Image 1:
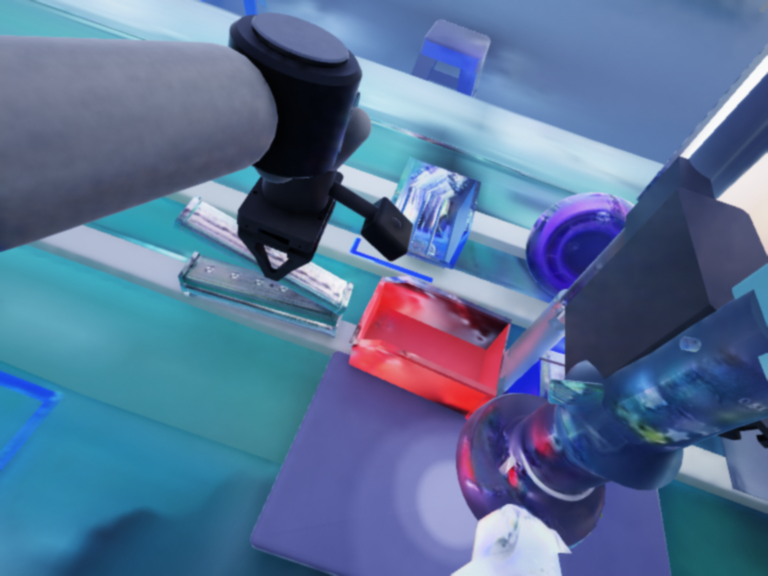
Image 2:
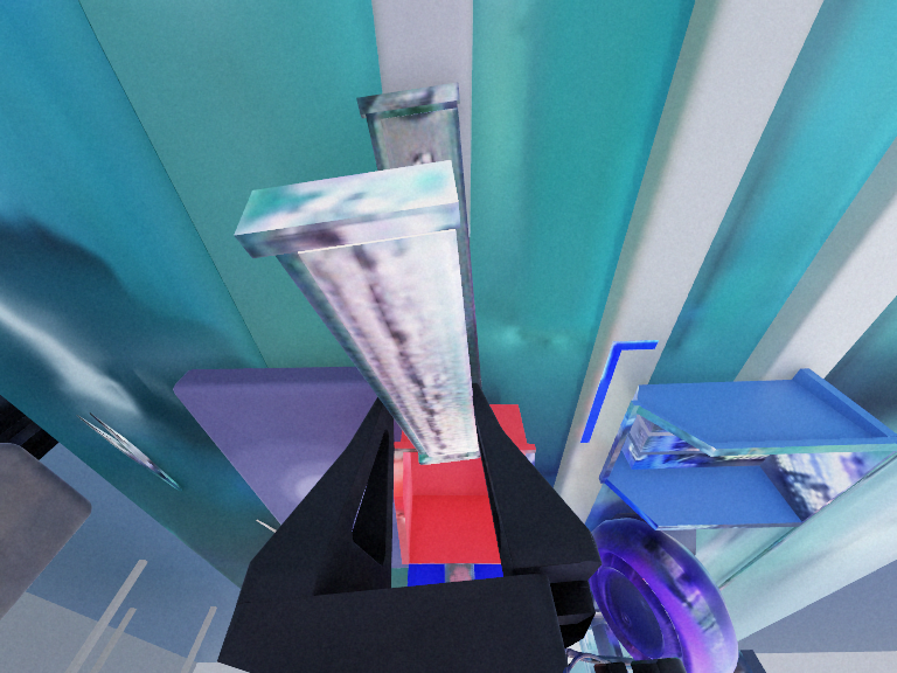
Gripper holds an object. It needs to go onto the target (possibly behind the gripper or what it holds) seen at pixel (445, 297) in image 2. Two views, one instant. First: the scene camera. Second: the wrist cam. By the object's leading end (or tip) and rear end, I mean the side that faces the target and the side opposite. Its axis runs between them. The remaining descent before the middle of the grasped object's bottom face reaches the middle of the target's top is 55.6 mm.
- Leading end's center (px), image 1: (268, 261)
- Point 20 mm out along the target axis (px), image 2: (445, 317)
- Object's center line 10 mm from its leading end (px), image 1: (272, 256)
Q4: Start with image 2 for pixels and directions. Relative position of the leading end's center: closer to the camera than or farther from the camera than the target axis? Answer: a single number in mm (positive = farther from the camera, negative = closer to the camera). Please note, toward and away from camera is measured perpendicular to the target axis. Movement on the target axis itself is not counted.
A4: 9.5
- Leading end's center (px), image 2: (426, 380)
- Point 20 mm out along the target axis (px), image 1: (265, 274)
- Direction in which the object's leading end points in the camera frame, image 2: [-0.09, -0.83, 0.55]
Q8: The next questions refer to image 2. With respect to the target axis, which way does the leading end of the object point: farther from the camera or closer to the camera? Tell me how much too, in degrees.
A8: Closer, 20°
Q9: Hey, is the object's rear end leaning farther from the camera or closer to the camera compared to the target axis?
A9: Farther
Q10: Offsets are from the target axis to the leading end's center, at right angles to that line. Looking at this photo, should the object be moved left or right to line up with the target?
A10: It should be moved right.
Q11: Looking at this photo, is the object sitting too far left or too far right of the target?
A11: It's sitting too far left.
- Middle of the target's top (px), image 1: (265, 284)
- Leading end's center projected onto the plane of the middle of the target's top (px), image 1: (269, 292)
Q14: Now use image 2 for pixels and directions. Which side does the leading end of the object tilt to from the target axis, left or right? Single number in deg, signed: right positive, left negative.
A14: -6
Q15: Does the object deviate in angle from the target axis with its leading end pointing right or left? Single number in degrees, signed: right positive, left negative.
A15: -6
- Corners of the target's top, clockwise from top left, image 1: (201, 254), (339, 294), (331, 316), (187, 274)
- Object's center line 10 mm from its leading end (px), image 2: (427, 401)
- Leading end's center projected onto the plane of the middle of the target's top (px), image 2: (431, 311)
